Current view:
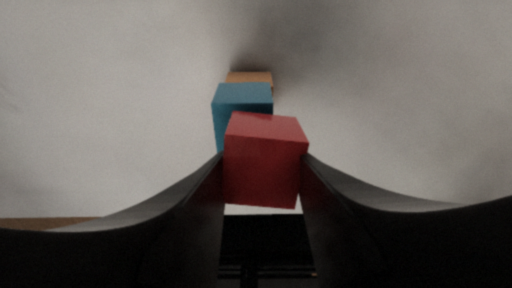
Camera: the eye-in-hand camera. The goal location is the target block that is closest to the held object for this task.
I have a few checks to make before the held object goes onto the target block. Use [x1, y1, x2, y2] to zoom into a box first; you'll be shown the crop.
[170, 70, 350, 250]
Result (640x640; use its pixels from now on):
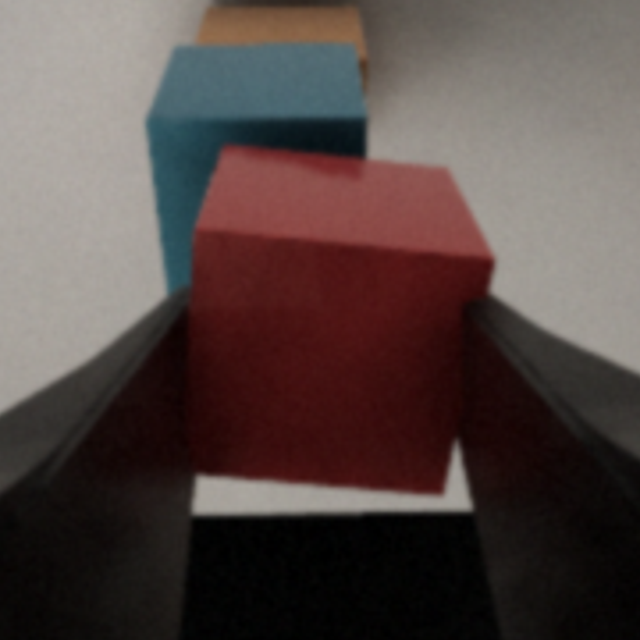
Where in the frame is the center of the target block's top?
[260, 215]
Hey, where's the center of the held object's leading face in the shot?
[323, 258]
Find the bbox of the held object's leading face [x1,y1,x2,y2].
[210, 143, 448, 360]
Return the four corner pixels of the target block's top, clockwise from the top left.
[143, 118], [369, 117], [362, 298], [166, 299]
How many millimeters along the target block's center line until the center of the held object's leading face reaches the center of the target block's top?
9.2 mm
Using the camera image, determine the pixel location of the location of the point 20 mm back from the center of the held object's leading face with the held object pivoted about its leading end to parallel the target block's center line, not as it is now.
[326, 326]
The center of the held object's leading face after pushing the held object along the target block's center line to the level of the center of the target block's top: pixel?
[322, 232]
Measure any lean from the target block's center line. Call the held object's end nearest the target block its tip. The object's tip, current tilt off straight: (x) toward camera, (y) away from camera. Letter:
y
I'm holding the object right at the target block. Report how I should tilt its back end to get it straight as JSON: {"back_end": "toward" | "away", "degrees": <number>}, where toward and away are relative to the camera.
{"back_end": "away", "degrees": 10}
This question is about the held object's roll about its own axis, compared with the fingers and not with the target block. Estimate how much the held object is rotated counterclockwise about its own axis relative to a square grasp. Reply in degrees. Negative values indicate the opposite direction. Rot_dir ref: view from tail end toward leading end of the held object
-10
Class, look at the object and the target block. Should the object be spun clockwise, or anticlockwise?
anticlockwise
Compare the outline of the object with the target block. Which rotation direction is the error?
Clockwise
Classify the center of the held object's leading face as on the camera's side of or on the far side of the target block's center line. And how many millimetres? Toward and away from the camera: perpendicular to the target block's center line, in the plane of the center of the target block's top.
3.6 mm to the far side
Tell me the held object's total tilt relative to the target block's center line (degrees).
10
